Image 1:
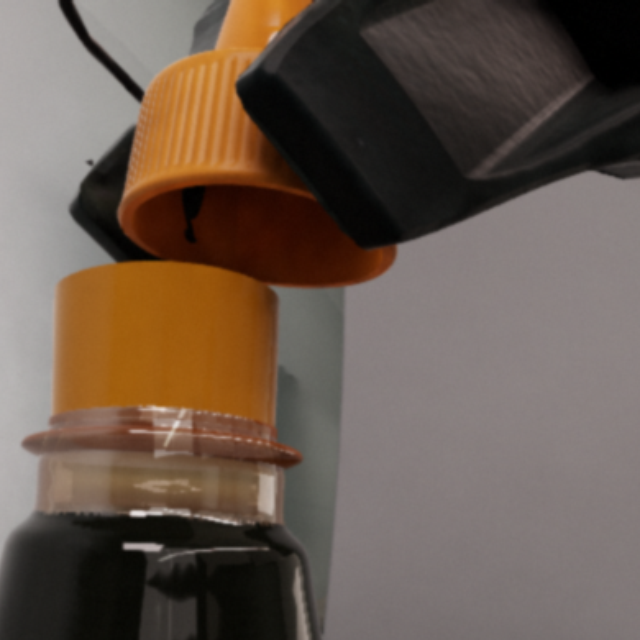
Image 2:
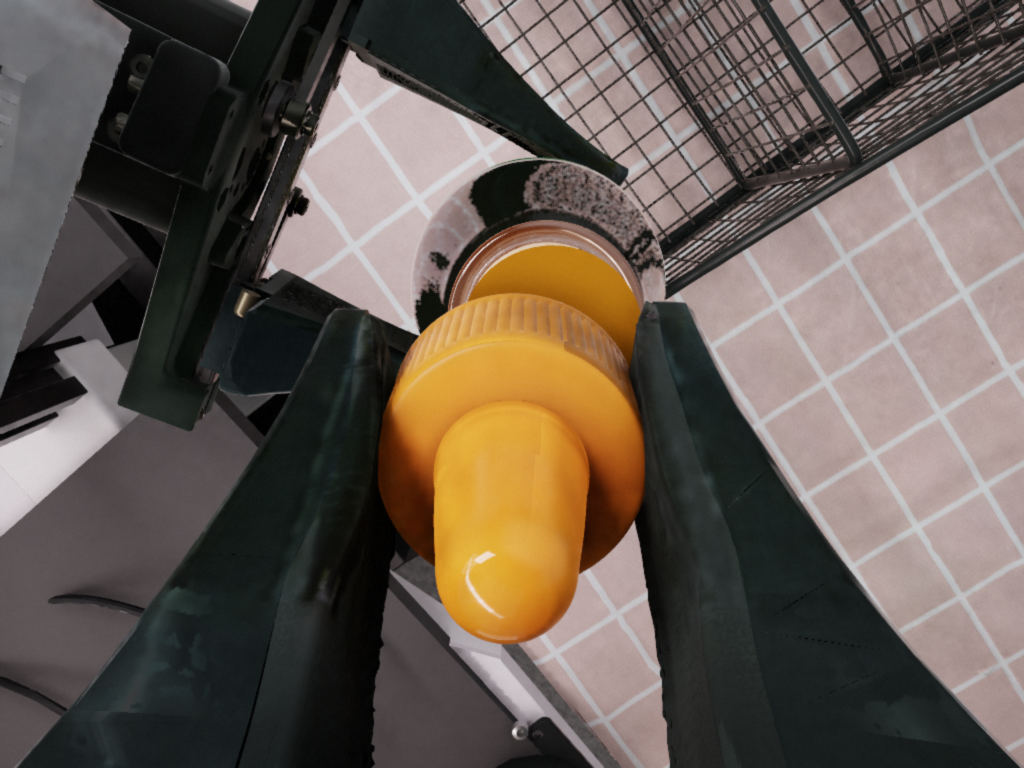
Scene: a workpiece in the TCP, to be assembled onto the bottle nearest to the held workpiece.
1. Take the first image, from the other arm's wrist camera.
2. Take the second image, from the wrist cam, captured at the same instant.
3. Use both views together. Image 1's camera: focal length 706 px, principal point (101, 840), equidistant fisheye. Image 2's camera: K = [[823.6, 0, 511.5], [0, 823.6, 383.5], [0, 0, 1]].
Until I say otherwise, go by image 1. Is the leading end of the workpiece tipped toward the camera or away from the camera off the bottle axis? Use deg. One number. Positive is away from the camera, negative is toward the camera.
-2
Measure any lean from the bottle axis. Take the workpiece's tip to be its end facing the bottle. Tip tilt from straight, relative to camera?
2° toward the camera.
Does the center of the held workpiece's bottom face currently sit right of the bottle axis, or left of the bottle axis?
Right
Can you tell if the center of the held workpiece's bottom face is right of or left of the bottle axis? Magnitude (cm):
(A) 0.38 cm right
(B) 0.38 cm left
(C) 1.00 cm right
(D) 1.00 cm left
C
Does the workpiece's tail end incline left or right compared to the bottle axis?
Right
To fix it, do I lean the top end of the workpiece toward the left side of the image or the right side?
Left side
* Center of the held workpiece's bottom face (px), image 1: (256, 240)
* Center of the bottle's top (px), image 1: (166, 296)
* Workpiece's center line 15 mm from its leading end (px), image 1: (267, 142)
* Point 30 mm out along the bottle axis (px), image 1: (170, 92)
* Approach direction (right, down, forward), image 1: [-0.03, 0.89, 0.46]
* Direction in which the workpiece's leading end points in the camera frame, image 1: [-0.12, 0.90, 0.43]
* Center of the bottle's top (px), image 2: (551, 338)
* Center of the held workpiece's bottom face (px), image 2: (514, 412)
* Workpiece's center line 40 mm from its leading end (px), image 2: (504, 567)
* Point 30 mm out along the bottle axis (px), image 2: (563, 380)
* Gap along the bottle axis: 0.82 cm
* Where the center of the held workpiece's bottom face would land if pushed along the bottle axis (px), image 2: (514, 399)
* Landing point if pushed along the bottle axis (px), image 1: (255, 301)
